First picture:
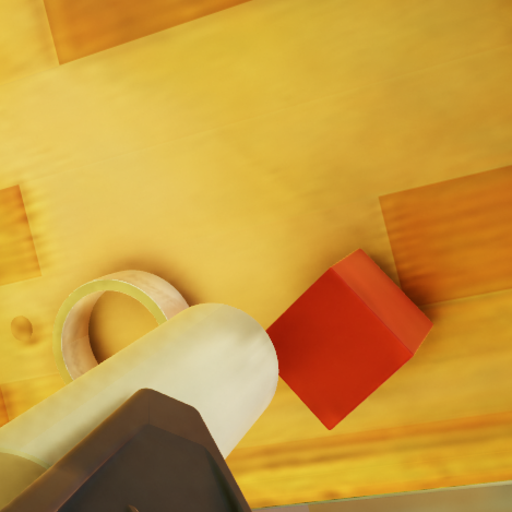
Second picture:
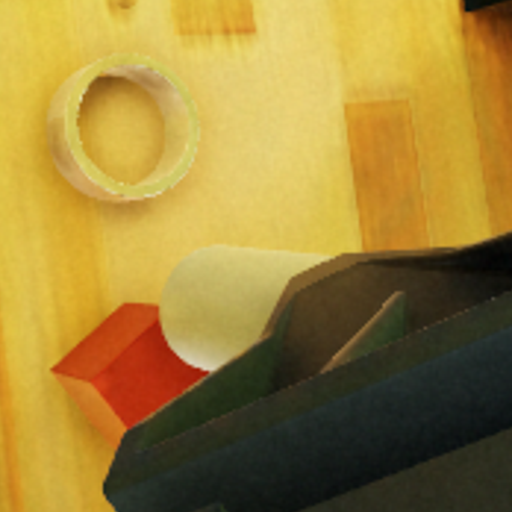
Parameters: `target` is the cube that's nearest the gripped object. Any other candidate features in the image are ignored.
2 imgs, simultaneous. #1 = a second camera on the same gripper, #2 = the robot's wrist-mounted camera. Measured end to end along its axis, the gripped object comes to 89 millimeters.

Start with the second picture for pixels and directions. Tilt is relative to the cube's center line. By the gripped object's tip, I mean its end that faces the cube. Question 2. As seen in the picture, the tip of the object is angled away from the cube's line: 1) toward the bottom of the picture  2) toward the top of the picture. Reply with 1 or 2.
2
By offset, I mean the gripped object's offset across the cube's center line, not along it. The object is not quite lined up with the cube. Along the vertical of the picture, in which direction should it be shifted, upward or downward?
Downward
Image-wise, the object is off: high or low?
High
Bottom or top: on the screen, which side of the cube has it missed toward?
top
